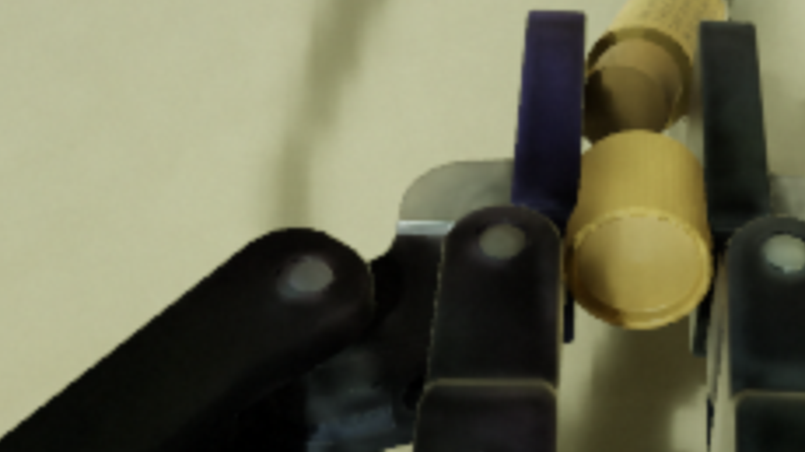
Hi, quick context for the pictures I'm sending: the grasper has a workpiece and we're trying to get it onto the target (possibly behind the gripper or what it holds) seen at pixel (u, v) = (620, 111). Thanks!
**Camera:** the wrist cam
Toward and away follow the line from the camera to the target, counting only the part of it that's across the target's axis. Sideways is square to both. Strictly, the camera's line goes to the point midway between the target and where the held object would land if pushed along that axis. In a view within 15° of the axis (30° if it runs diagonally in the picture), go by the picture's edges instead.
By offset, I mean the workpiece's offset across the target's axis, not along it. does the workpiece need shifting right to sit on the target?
no

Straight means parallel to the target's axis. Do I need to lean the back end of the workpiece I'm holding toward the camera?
Yes.

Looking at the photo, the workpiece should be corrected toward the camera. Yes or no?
Yes

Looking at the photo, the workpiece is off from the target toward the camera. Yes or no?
No

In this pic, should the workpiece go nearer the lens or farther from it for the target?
Nearer

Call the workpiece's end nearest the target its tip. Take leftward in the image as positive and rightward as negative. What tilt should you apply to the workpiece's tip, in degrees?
-14.4°
